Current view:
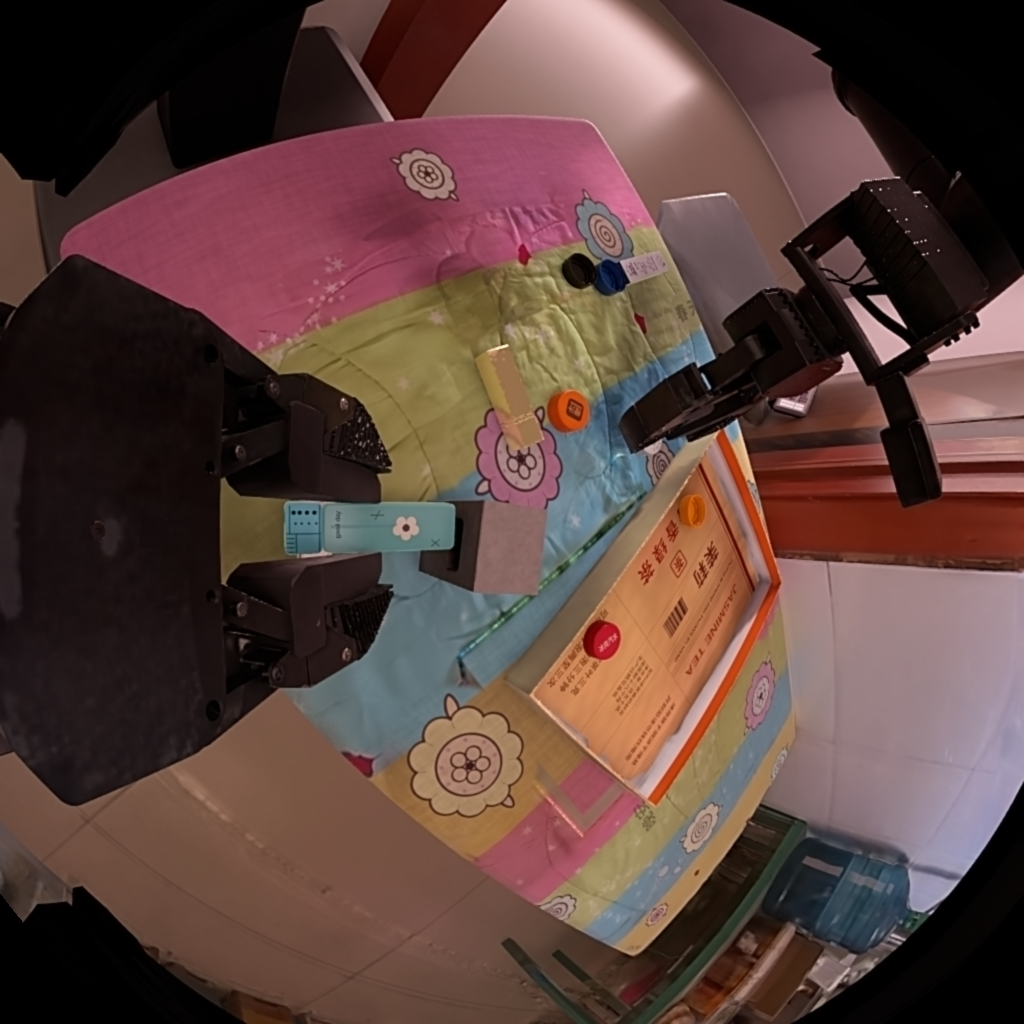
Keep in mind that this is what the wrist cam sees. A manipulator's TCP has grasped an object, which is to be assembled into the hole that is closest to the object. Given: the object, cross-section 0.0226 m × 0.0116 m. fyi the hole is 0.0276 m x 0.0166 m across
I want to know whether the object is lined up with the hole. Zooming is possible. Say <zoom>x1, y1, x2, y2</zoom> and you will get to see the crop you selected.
<zoom>310, 460, 520, 670</zoom>
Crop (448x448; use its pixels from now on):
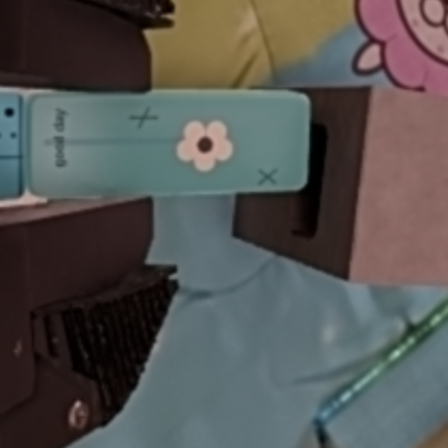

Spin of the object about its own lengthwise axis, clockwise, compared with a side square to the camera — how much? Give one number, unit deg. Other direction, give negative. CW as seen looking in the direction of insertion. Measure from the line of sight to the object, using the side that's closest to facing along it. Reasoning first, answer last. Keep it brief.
Across its leading end, its midline runs from (301, 185) to (304, 93)
Square to the camera, that would run from (303, 186) to (302, 93)
So it's rolled about 8° clockwise
Answer: 8

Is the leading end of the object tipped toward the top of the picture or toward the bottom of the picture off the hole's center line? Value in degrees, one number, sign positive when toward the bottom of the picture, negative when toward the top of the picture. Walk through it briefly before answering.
Leading end at (302, 140)
50 mm back along its center line: (92, 142)
If it were straight, that would be at (94, 113)
The difference has a component of 29.7 px toward the bottom of the picture
At about 4.67 px/mm, that's 29.7 / 4.67 = 6.4 mm
Its back end leans asin(6.4 / 50) = 7° that way, so its leading end points toward the top of the picture
Answer: -7

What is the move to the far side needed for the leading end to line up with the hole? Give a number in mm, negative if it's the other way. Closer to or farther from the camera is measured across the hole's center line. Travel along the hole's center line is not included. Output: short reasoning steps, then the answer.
Leading end at (302, 140), hole at (307, 180)
Gap along the axis ≈ 3.5 mm
Pushed straight in, it lands at (316, 141)
Its miss has a component of 4.6 px to the near side
Scale that way ≈ 1.79 px/mm
Offset = 4.6 / 1.79 = 2.6 mm
Answer: 2.6

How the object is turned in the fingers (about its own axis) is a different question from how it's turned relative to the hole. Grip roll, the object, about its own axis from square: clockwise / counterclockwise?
clockwise

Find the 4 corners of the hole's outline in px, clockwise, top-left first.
(300, 122), (329, 124), (315, 242), (287, 233)

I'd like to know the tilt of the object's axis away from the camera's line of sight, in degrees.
66°

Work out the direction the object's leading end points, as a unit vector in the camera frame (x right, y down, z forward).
[0.85, 0.00, 0.53]
